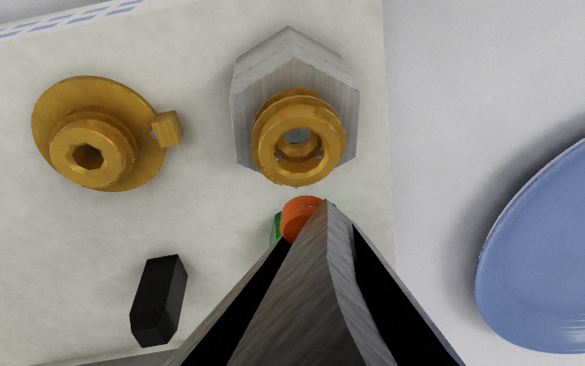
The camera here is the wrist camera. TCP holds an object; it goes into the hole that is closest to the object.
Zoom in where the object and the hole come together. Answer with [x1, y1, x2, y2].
[230, 90, 410, 270]
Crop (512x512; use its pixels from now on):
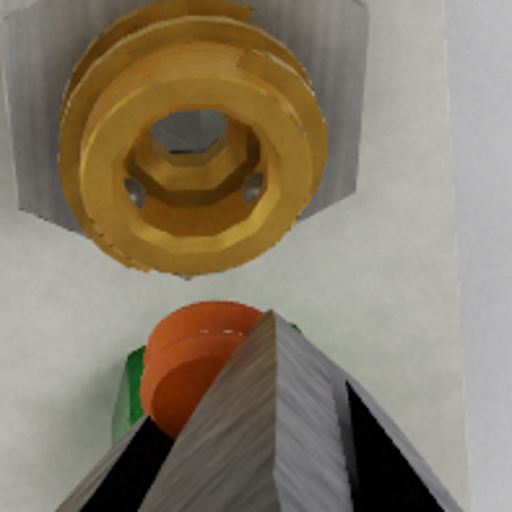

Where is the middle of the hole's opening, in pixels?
(196, 181)

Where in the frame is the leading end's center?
(218, 350)

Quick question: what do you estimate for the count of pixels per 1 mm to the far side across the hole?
10.1

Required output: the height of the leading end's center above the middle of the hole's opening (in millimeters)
12.4 mm

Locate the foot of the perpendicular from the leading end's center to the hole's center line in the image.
(208, 261)

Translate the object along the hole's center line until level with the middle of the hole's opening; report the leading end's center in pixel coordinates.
(206, 265)

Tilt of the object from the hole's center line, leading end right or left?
right

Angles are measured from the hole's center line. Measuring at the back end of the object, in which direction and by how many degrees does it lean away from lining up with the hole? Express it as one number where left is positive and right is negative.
+6.6°

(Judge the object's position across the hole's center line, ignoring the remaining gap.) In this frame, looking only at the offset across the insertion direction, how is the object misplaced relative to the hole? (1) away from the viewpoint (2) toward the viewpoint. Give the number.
1

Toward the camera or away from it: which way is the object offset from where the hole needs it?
Away

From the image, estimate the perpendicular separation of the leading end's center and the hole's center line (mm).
8.8 mm
